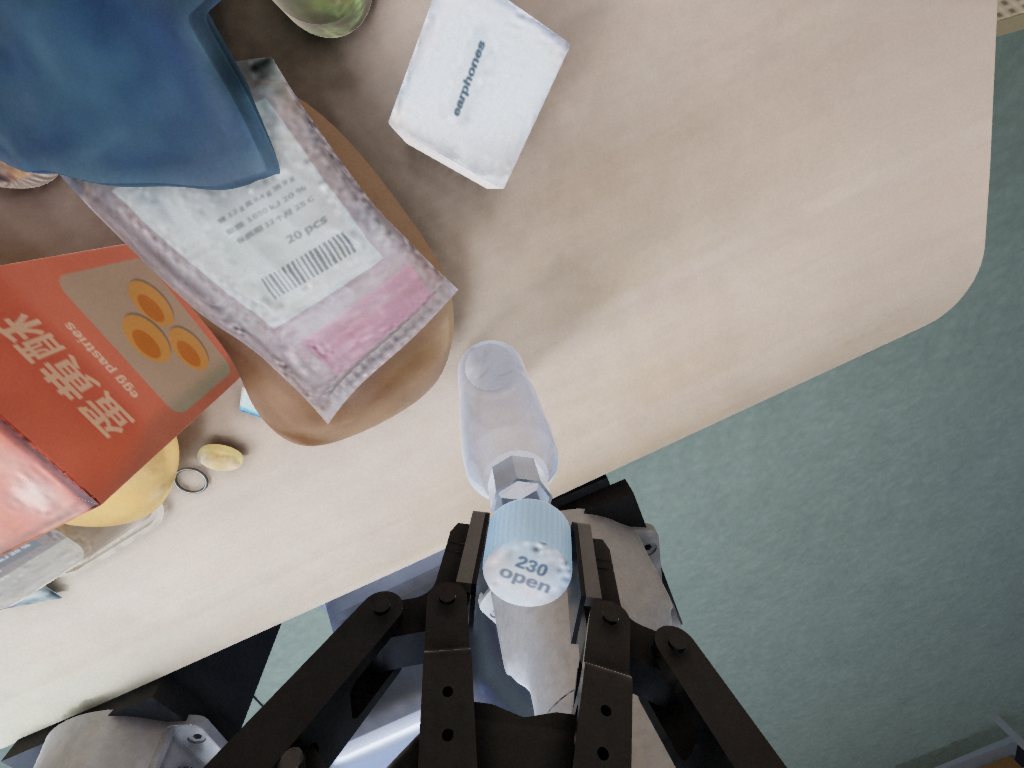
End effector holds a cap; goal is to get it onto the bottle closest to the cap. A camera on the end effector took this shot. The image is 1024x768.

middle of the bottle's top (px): (521, 503)
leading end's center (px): (528, 532)
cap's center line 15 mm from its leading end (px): (527, 559)
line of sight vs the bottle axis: 40 deg
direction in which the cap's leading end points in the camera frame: [0.07, -0.36, 0.93]
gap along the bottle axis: 21.9 mm
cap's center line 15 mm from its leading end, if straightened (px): (535, 560)
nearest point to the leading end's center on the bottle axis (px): (530, 538)
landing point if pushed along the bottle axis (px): (520, 497)

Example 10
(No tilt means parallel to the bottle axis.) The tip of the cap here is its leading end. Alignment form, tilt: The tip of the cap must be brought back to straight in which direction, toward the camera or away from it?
The tip must be brought back 5° toward the camera.

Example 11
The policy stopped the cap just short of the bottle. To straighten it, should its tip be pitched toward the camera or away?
Its tip should be pitched toward the camera.

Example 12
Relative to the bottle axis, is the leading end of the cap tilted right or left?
right

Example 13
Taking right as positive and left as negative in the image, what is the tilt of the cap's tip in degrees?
11°

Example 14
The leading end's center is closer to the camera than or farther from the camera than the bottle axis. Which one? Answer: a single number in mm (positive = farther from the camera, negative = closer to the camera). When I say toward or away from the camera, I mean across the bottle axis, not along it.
-3.4

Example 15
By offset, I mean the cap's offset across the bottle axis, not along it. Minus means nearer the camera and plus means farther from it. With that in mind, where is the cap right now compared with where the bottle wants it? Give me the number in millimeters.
-3.4 mm
